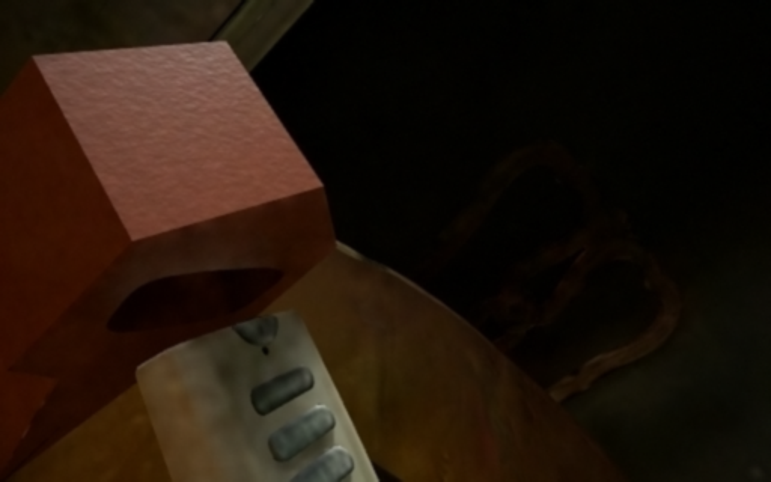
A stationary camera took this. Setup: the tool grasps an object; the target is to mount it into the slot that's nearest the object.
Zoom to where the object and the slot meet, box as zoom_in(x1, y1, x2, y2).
zoom_in(40, 160, 360, 480)
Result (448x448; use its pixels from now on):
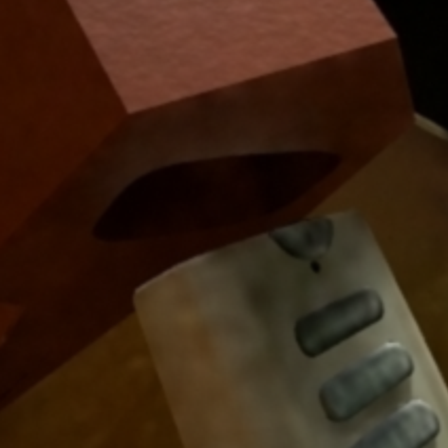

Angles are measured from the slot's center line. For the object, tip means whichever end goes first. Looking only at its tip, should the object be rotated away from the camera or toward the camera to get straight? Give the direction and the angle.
Away from the camera, 11°

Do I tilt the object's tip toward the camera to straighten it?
No.

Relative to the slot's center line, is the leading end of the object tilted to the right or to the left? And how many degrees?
6° right

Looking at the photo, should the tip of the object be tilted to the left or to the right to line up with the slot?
To the left.

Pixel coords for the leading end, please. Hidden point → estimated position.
(253, 242)

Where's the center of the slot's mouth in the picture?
(229, 193)

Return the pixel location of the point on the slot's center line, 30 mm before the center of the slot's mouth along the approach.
(313, 341)

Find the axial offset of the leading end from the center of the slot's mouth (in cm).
0.98

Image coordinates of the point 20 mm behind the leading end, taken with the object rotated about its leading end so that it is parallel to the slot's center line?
(310, 343)

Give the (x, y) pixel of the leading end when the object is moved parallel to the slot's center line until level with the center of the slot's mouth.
(227, 196)
